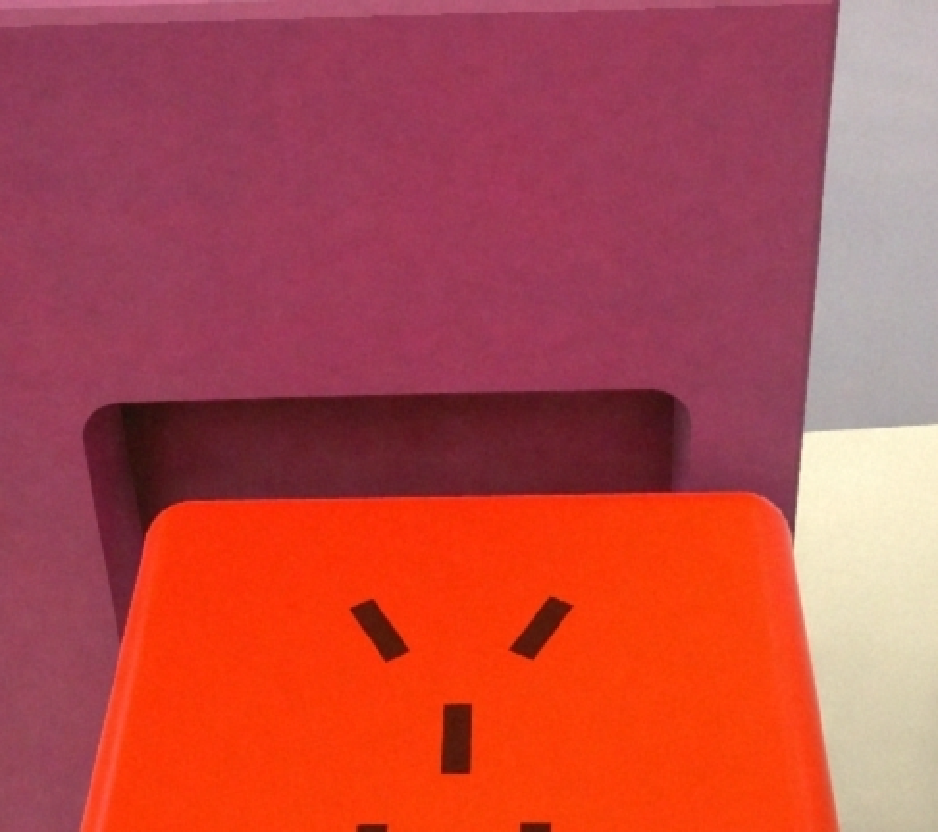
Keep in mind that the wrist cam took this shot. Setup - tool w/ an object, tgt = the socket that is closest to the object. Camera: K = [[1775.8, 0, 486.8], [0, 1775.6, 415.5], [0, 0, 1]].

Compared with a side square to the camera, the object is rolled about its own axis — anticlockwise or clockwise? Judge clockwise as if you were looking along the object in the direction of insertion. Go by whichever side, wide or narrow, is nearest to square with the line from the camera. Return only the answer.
anticlockwise
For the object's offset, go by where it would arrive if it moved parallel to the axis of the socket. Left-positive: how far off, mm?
-8 mm
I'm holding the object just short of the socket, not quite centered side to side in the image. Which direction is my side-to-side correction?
Leftward.
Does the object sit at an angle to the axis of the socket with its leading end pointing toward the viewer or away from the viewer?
toward
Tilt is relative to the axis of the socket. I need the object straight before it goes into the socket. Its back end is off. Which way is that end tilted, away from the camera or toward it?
Away from the camera.
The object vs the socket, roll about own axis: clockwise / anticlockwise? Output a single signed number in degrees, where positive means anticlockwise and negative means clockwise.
0
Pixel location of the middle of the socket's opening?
(401, 630)
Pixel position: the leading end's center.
(477, 685)
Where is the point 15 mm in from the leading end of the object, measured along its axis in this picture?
(474, 801)
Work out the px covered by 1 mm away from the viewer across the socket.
7.0
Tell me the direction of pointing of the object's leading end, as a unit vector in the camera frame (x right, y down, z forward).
[0.01, -0.65, 0.76]
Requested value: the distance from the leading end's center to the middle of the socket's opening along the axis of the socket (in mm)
9 mm
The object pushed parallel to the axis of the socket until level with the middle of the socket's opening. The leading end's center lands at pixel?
(477, 632)
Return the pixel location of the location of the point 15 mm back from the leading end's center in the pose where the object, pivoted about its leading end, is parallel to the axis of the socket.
(477, 788)
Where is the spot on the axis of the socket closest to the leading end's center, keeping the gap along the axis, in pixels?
(398, 683)
